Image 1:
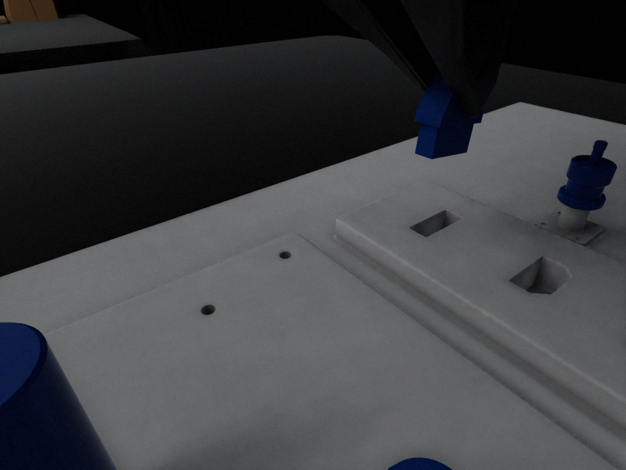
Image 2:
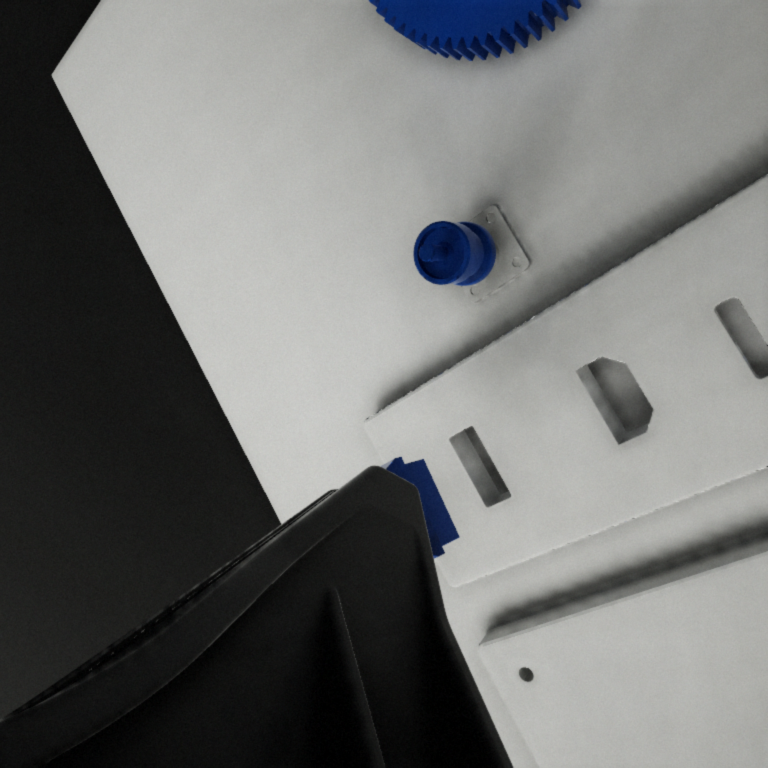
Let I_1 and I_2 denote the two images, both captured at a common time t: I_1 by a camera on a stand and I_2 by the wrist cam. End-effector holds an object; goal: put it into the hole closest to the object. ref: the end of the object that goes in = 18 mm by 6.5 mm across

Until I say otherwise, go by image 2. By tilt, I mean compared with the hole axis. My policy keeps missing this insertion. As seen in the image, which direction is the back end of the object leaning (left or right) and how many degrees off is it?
Left, 6 degrees
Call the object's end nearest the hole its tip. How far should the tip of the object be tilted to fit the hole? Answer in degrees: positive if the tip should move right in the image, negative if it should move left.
-6°
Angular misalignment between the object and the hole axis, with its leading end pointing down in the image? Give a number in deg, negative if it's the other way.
6
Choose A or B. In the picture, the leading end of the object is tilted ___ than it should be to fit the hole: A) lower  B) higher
A
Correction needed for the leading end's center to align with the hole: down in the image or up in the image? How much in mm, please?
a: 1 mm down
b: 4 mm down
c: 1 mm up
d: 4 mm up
c
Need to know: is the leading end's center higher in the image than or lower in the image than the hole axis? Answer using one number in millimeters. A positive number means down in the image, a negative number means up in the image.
1
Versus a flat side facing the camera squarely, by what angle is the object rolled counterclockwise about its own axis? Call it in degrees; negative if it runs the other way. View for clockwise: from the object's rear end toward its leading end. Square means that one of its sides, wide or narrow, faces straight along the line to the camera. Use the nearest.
4
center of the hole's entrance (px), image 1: (436, 222)
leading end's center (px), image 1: (441, 152)
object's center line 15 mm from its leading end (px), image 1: (452, 103)
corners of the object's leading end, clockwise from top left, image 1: (414, 153), (450, 147), (466, 152), (431, 159)
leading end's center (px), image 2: (430, 503)
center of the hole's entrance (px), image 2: (479, 466)
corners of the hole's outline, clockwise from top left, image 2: (447, 438), (472, 425), (512, 496), (486, 508)
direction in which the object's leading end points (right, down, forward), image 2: [0.57, -0.05, 0.82]
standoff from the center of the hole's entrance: 25 mm
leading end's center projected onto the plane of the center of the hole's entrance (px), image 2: (472, 471)
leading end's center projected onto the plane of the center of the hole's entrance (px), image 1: (430, 220)
